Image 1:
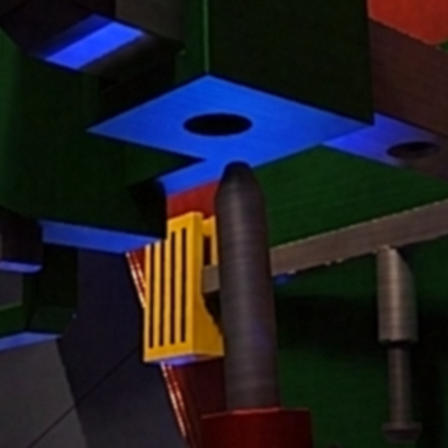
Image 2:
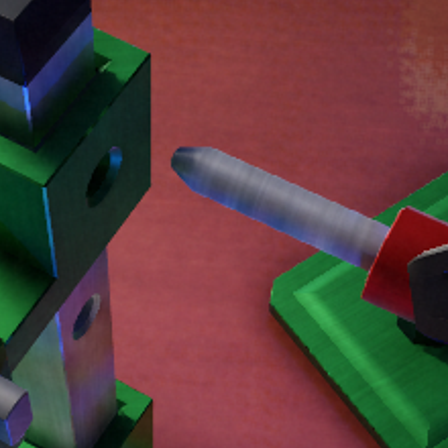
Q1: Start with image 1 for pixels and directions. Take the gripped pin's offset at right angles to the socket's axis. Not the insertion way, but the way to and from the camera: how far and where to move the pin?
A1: 6 mm farther from the camera
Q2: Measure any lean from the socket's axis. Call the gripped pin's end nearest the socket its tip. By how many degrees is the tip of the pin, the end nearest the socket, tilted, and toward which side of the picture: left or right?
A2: 2.0° to the left
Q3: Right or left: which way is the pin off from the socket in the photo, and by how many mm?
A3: Right, 2 mm
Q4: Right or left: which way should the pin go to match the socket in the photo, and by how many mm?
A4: Left, 2 mm
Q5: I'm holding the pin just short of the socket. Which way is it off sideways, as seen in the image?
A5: Right.
